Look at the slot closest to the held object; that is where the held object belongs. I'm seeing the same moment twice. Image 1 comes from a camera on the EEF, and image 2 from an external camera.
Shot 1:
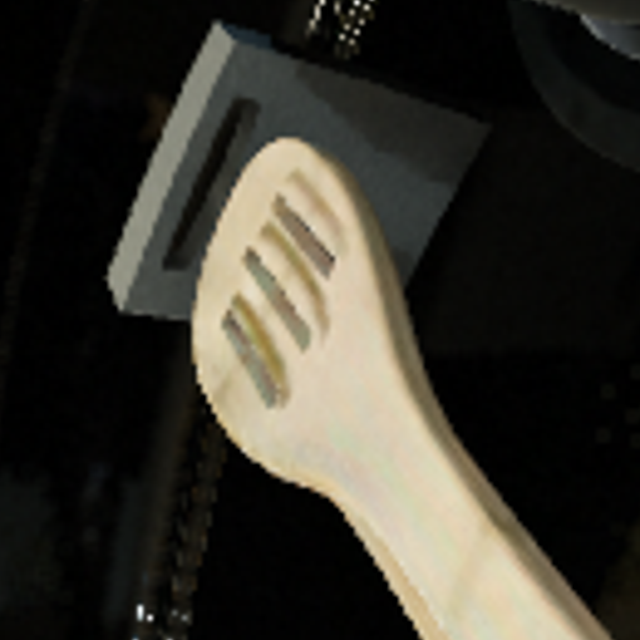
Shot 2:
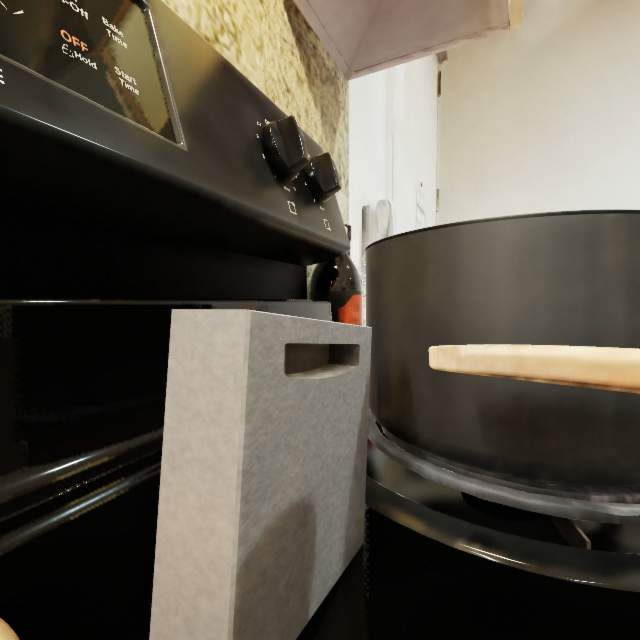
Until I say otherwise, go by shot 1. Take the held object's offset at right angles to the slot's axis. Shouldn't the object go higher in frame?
No
